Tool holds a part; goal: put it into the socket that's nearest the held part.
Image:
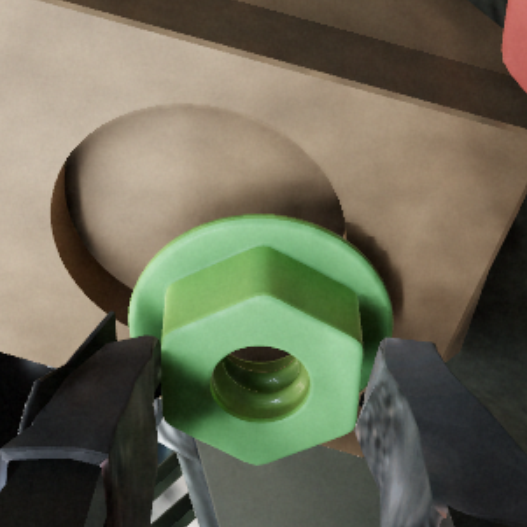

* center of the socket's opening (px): (195, 234)
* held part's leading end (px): (259, 319)
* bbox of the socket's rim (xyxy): [50, 104, 346, 347]
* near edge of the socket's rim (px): (217, 107)
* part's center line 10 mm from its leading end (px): (260, 369)
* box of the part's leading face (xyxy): [129, 209, 391, 417]
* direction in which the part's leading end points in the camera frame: [0.08, -0.49, 0.87]
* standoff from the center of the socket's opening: 5.2 mm
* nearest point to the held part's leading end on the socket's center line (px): (189, 257)
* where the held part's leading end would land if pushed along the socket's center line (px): (263, 295)
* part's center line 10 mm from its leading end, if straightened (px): (251, 370)
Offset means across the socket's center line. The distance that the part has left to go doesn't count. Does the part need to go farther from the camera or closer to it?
Closer to the camera, by 7.9 mm.
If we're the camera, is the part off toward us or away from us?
away from us
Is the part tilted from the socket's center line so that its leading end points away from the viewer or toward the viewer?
away
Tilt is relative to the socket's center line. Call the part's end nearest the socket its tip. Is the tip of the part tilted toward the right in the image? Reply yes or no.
no
